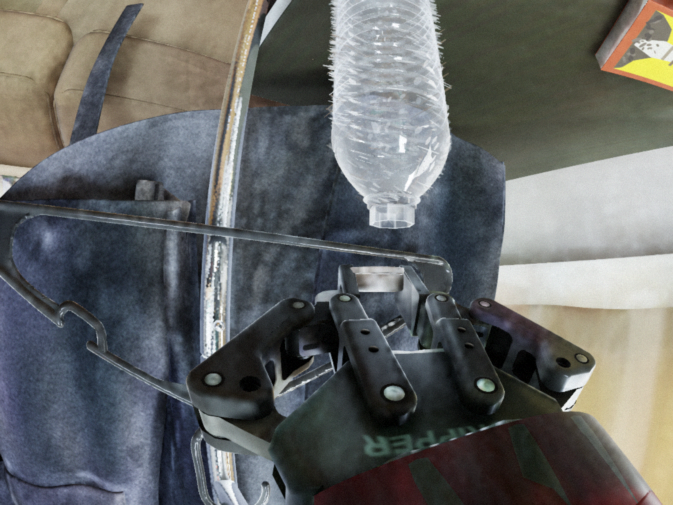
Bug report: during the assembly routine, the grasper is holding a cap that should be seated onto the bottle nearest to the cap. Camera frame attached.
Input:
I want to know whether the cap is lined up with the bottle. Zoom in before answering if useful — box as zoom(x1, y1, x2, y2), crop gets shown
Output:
zoom(360, 190, 500, 330)
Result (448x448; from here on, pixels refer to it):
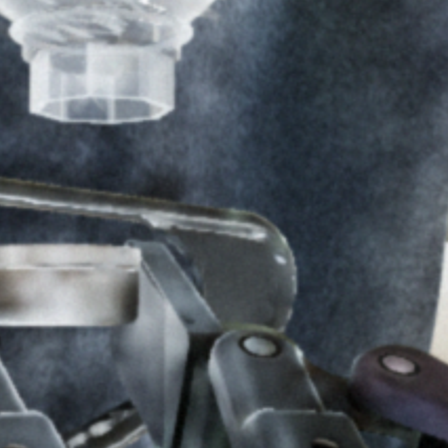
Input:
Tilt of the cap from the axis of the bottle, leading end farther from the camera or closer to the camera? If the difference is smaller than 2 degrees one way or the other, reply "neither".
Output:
neither
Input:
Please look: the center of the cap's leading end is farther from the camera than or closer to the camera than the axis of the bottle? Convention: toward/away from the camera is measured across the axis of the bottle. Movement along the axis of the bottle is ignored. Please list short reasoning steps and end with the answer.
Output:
Leading end at (52, 249), bottle at (101, 110)
Gap along the axis ≈ 21.9 mm
Pushed straight on, it lands at (54, 115)
Its miss has a component of 6.0 px farther from the camera
Scale that way ≈ 1.19 px/mm
Offset = 6.0 / 1.19 = 5.0 mm
Final answer: farther
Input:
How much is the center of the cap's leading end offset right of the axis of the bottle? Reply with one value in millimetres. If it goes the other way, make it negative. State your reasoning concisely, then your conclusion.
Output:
Leading end at (52, 249), bottle at (101, 110)
Gap along the axis ≈ 21.9 mm
Pushed straight on, it lands at (54, 115)
Its miss has a component of 46.6 px left
Scale that way ≈ 6.19 px/mm
Offset = 46.6 / 6.19 = 7.5 mm
Final answer: -7.5
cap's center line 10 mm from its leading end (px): (52, 311)
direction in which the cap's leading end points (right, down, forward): [0.01, -0.99, 0.10]
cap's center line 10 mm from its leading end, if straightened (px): (51, 311)
